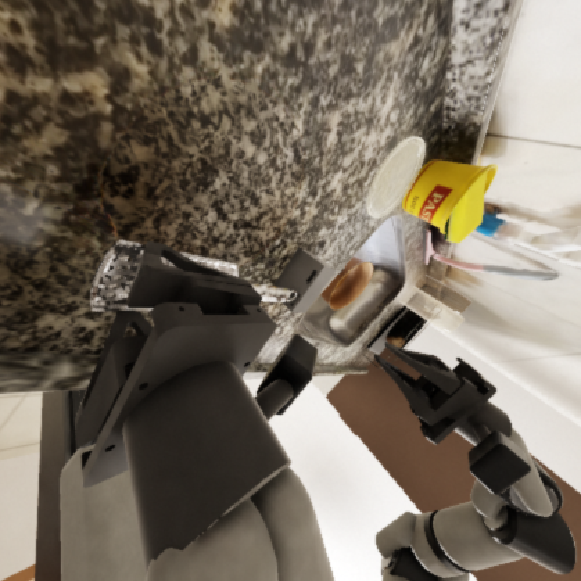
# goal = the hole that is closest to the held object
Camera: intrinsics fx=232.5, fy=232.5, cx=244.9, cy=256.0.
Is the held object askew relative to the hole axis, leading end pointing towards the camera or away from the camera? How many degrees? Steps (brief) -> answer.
If it were straight, the held object would be seen about 31° from end-on
It's seen about 33° from end-on
Its rear end leans 33 - 31 = 2° away from the camera, so its leading end points towards the camera
Answer: Towards, 2°

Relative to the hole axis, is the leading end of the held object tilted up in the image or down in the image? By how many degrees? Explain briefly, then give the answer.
Leading end at [295, 296]
50 mm back along its center line: [273, 293]
If it were straight, that would be at [275, 293]
The difference has a component of 0.9 px down in the image
At about 0.8 px/mm, that's 0.9 / 0.8 = 1.1 mm
Its rear end leans asin(1.1 / 50) = 1° that way, so its leading end points up in the image
Answer: Up, 1°
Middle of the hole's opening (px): [295, 299]
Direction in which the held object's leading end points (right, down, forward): [0.71, 0.18, 0.68]

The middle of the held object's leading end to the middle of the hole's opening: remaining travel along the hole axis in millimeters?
Hard to tell at this size: probably 0 to 22 mm. A closer look would help.
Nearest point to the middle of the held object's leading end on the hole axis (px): [294, 299]
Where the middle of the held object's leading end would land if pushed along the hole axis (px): [296, 296]
